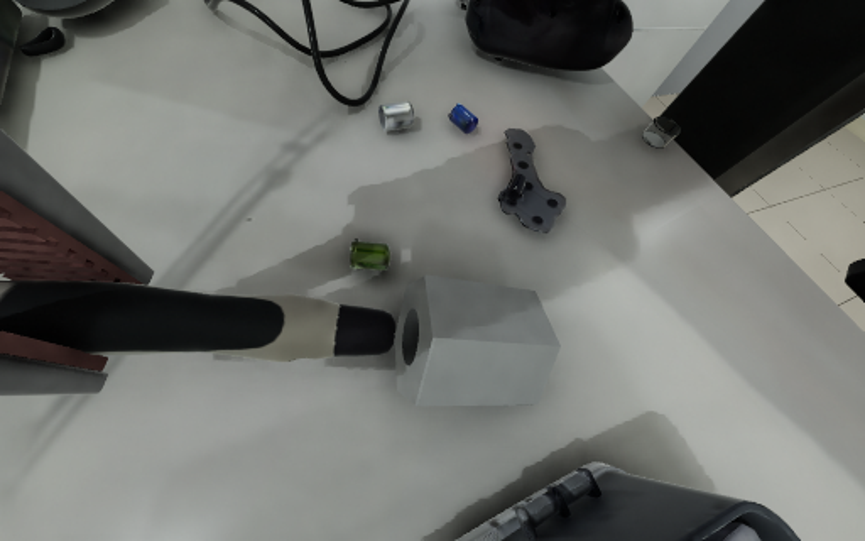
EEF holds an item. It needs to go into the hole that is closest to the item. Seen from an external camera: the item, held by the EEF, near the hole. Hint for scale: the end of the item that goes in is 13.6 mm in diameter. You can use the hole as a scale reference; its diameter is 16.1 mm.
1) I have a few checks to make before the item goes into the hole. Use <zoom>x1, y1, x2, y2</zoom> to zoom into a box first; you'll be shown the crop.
<zoom>230, 180, 550, 500</zoom>
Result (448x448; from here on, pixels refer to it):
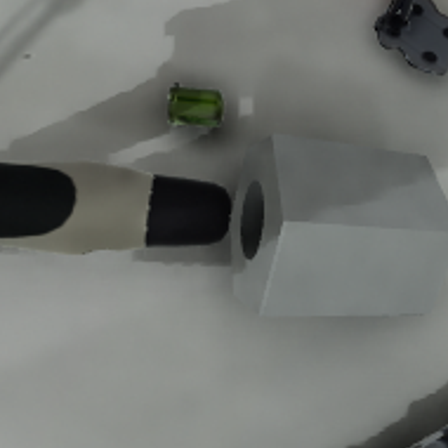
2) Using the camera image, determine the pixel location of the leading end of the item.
[228, 214]
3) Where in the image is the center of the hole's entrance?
[251, 219]
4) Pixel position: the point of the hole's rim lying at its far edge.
[241, 218]
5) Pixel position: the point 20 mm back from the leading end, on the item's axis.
[120, 208]
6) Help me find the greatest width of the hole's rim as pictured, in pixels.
80
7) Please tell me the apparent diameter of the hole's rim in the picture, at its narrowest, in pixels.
22
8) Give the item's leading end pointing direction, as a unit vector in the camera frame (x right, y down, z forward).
[0.95, 0.12, 0.27]
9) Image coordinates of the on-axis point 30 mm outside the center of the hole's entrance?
[88, 208]
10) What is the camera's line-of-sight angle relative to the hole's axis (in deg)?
74
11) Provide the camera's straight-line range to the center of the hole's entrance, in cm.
8.1 cm
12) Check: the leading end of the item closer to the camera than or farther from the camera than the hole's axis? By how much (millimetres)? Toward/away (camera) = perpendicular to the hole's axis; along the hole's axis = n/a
0.3 mm closer
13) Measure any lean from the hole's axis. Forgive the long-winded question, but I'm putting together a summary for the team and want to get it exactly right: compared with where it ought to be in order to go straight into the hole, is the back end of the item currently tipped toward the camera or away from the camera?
Away
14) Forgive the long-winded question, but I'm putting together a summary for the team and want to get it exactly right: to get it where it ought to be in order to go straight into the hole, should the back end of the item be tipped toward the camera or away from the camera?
Toward
